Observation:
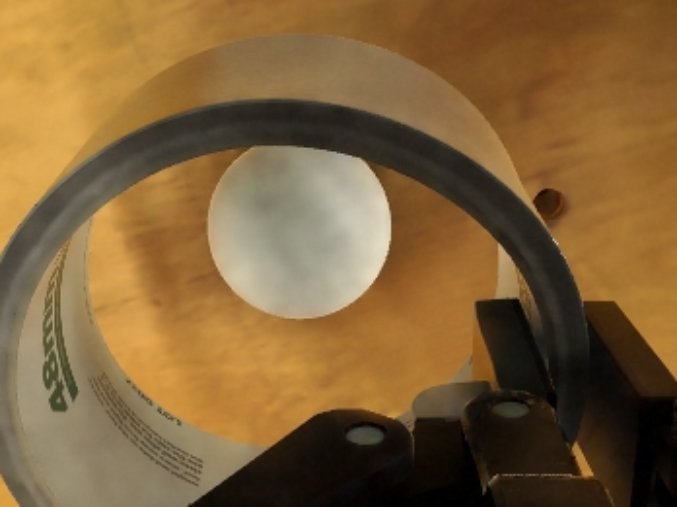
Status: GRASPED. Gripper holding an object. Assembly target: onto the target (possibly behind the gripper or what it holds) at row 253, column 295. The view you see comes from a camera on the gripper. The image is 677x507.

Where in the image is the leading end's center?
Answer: [290, 272]

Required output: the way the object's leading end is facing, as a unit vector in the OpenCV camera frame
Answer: [-0.01, -0.45, 0.89]

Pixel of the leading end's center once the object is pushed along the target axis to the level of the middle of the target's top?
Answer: [293, 255]

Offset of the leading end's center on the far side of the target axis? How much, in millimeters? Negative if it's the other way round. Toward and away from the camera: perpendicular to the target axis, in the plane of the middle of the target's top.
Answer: 0.3

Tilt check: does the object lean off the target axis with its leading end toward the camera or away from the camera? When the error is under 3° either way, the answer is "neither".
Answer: Toward

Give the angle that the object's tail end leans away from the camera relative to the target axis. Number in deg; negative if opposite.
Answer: 4.3
